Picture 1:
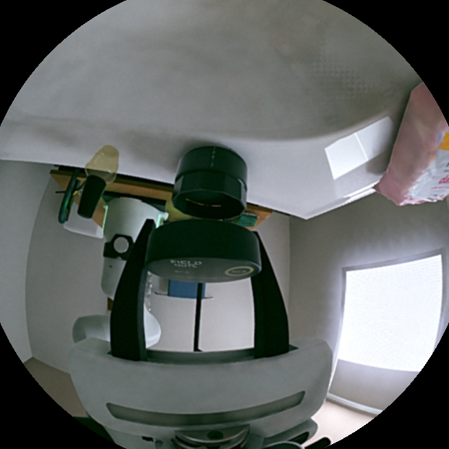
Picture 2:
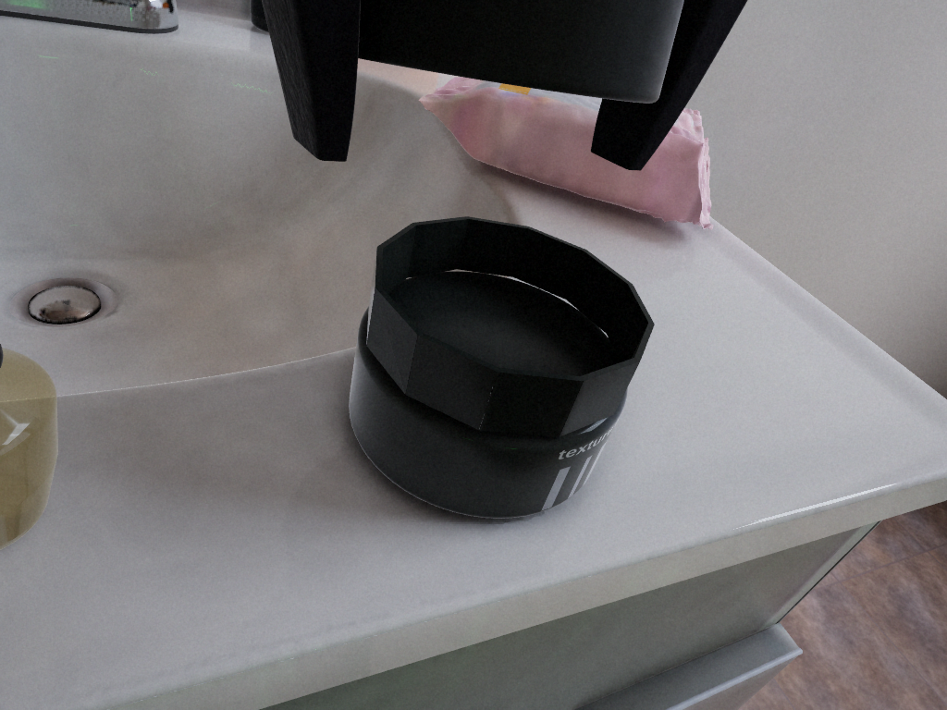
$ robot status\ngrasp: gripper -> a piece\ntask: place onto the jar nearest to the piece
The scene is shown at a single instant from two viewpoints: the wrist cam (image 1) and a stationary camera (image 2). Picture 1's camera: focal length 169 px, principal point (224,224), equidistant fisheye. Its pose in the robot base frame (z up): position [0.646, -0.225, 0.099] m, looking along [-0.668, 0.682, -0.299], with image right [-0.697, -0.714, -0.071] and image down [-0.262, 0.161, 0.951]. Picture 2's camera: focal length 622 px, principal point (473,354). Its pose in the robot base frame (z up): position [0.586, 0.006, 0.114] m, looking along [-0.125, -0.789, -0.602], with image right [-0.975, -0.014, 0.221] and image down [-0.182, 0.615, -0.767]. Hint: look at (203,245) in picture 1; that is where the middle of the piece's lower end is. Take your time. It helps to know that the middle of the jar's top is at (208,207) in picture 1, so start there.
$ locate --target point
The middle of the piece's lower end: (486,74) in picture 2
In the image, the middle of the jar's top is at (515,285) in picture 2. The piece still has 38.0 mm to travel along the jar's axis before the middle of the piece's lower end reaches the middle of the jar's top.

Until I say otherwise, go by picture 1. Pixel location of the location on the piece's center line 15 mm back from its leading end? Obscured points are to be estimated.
(202,267)
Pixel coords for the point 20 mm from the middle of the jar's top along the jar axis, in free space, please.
(205,229)
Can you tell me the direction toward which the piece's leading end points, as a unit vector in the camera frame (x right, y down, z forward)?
[-0.03, -0.88, 0.48]
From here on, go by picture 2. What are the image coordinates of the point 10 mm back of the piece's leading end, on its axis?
(493,22)
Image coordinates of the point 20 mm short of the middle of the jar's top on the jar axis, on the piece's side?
(540,205)
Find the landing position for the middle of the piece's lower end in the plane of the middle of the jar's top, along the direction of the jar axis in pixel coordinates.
(451,231)
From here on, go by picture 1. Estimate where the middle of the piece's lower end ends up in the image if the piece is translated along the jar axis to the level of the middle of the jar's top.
(209,194)
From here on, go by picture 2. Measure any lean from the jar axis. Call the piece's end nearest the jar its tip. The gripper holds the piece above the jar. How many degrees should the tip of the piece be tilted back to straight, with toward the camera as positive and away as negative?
-11°
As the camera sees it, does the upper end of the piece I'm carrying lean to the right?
No
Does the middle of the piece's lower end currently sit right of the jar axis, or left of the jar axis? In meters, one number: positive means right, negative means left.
-0.018
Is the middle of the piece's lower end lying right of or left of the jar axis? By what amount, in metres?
left, 0.018 m
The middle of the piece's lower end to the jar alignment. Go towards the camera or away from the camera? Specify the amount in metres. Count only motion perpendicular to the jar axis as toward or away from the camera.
towards, 0.018 m
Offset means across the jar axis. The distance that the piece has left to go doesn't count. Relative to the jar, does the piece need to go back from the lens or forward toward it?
Forward toward the lens, 18 mm.
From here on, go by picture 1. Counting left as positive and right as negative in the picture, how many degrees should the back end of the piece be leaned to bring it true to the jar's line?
4°
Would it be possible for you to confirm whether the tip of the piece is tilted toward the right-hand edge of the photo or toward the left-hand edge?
It is tilted toward the left-hand edge.
